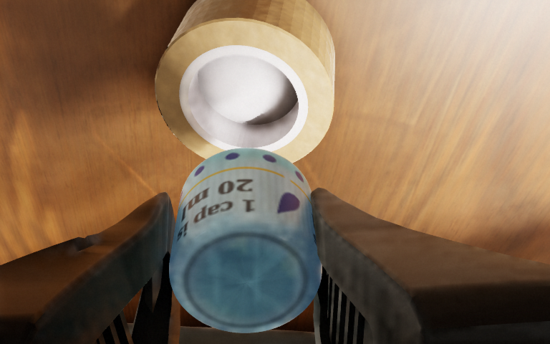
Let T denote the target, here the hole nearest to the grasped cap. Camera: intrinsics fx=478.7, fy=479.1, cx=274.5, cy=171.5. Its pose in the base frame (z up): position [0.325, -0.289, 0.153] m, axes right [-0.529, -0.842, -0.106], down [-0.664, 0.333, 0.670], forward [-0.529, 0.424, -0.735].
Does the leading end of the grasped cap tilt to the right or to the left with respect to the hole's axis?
left
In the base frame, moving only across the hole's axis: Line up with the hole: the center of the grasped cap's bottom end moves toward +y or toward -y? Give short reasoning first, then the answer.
Move to the right ≈ -7.6 mm, along [-0.71, -0.71, 0.00]
Move away from the viewer ≈ -2.4 mm, along [-0.71, 0.71, 0.00]
y: -7.6 × -0.71 + -2.4 × 0.71 = 3.7 mm
Final answer: +y
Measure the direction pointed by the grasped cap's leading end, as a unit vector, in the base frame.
[-0.12, 0.25, -0.96]
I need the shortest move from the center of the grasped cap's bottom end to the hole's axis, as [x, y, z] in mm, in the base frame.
[7.1, 3.7, 0.0]
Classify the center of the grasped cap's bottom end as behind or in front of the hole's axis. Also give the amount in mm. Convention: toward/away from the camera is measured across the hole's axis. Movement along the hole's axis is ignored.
2.4 mm behind
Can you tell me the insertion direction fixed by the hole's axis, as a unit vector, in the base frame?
[0.00, 0.00, -1.00]
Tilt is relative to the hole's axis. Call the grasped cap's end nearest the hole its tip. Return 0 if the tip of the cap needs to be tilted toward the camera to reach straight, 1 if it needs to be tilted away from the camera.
0
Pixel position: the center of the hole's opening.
(243, 104)
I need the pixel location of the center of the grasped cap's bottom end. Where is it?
(246, 204)
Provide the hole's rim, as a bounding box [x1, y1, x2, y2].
[188, 54, 298, 147]
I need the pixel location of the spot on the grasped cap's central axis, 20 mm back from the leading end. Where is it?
(246, 252)
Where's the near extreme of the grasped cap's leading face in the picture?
(260, 146)
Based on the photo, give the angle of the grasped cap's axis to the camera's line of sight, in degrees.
32
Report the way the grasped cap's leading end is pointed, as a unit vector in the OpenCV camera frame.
[-0.05, -0.48, 0.88]
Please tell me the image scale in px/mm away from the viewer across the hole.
2.6
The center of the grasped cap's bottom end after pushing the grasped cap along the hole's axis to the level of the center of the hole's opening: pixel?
(265, 116)
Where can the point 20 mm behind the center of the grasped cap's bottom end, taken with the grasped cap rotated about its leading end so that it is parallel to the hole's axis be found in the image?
(234, 266)
